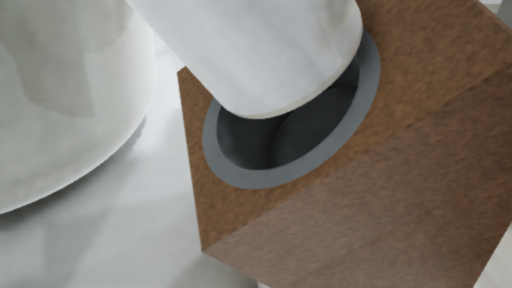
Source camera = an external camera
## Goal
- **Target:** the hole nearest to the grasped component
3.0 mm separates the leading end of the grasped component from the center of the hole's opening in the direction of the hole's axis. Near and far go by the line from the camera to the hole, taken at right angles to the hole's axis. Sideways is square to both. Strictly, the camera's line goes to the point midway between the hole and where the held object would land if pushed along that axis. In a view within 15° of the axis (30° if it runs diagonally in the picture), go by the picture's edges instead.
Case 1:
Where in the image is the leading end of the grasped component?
(290, 61)
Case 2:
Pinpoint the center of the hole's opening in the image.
(281, 97)
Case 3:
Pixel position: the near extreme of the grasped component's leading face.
(325, 96)
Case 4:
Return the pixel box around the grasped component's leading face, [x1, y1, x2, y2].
[226, 7, 364, 121]
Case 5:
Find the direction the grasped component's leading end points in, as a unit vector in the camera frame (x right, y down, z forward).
[0.53, 0.59, 0.61]
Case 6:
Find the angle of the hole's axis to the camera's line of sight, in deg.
50.4°
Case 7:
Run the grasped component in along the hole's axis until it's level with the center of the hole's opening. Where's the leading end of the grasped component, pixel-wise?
(295, 67)
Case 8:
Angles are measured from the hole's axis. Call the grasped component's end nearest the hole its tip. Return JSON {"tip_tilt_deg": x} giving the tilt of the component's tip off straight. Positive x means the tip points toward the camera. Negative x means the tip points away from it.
{"tip_tilt_deg": 4.7}
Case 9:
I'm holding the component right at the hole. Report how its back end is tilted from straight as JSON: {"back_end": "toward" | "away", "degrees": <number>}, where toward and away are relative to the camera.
{"back_end": "away", "degrees": 4.7}
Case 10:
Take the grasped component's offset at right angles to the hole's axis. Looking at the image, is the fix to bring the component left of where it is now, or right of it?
The fix is to bring it left.
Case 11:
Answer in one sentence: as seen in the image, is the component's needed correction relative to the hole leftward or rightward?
Its needed correction is leftward.
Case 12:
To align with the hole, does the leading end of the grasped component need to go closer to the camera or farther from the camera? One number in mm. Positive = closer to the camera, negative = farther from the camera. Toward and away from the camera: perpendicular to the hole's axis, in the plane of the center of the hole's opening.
5.8
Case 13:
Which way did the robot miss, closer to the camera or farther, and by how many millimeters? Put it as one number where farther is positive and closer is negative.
+5.8 mm
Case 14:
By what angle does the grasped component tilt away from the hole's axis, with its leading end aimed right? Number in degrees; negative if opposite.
-4.4
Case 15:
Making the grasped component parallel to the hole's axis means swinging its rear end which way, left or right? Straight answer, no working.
Left
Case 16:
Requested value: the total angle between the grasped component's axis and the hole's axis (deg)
6.4°
